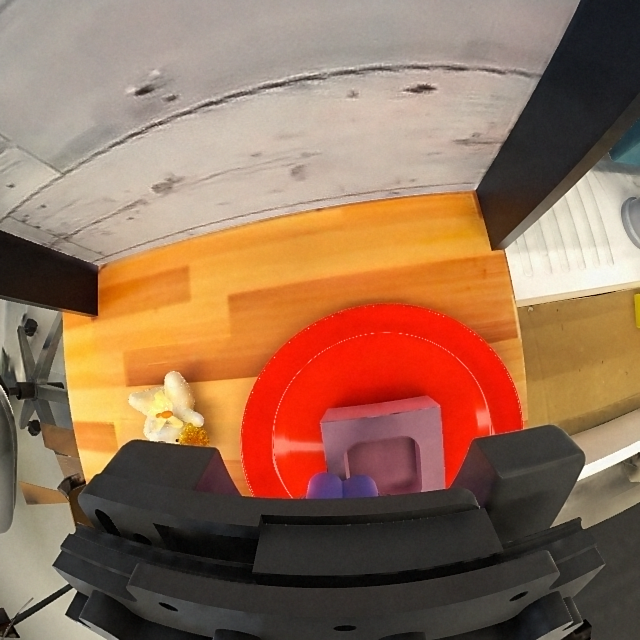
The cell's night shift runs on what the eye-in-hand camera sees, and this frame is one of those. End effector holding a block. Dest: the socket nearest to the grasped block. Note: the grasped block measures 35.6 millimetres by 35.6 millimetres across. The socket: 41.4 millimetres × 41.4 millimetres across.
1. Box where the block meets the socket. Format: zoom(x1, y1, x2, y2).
zoom(210, 340, 510, 640)
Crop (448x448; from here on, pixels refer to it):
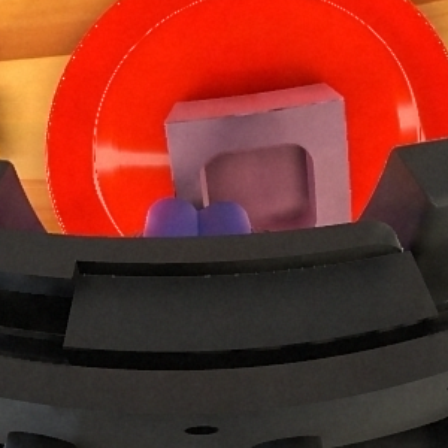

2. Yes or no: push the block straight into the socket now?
No. Swing the block's back end 5 degrees left, pivoting on its leading end. Roll it 13 degrees counterclockwise, as seen from its back end. Move the block 22.9 mm right and 13.7 mm toward the camera. Then guide it straight in.

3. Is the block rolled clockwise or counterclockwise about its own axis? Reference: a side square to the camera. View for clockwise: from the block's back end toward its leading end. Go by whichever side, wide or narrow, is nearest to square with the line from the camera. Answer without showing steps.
Clockwise

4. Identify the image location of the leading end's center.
(195, 242)

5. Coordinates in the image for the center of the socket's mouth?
(259, 199)

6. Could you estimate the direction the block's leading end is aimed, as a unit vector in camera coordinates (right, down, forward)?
[0.05, 0.11, 0.99]

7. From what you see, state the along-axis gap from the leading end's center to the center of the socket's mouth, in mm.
9.6

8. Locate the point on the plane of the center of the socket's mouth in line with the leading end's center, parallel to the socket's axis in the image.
(197, 231)

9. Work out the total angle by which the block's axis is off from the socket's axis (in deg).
6
